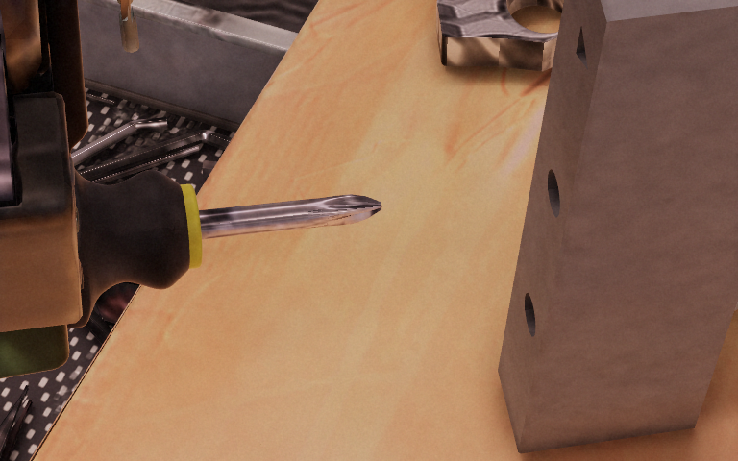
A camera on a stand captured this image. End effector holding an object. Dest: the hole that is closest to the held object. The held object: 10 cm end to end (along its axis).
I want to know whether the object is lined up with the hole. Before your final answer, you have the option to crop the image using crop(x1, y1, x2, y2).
crop(270, 11, 720, 461)
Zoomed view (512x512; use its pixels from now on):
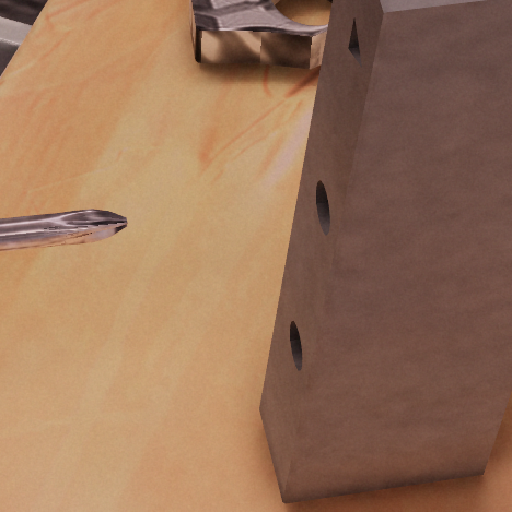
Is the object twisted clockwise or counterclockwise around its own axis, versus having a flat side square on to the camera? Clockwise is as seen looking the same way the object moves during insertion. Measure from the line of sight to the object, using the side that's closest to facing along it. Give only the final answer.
counterclockwise
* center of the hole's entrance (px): (322, 207)
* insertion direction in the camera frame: [0.98, -0.13, 0.14]
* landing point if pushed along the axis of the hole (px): (323, 196)
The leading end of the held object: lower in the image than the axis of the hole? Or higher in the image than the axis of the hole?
higher
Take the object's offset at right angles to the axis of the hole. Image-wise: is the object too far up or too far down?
Too far up
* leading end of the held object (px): (126, 222)
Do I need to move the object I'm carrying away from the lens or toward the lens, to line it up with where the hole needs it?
I need to move it away from the lens.
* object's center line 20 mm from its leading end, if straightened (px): (14, 236)
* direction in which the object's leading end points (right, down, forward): [0.98, -0.11, 0.16]
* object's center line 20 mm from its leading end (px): (14, 233)
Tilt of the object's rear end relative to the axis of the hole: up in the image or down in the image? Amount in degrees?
up, 1°
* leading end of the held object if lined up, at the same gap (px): (126, 233)
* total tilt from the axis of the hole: 2°
